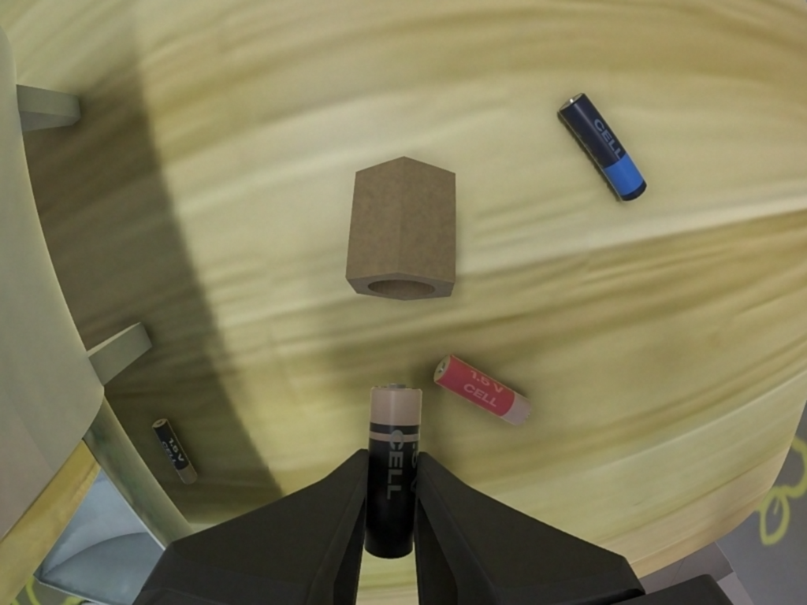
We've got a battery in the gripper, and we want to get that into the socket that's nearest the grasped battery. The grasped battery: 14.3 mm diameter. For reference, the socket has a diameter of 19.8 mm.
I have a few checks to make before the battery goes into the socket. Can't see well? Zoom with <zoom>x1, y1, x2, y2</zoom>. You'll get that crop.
<zoom>240, 160, 670, 590</zoom>
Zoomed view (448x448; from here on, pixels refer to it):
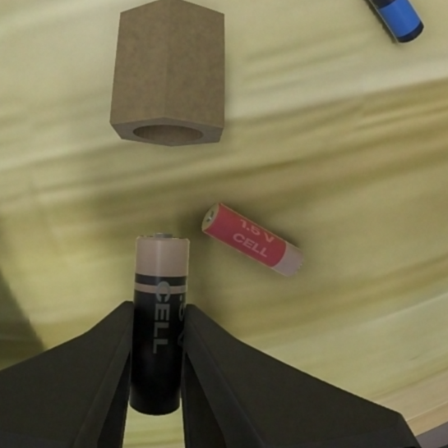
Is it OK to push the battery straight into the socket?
Yes. It's lined up and straight, so guide it straight in.
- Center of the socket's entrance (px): [168, 134]
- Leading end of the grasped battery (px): [163, 233]
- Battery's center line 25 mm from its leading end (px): [158, 323]
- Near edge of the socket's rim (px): [168, 124]
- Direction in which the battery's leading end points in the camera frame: [0.05, -0.98, 0.20]
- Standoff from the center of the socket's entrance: 28 mm
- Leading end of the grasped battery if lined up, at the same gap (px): [163, 233]
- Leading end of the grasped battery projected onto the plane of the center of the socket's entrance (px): [168, 134]
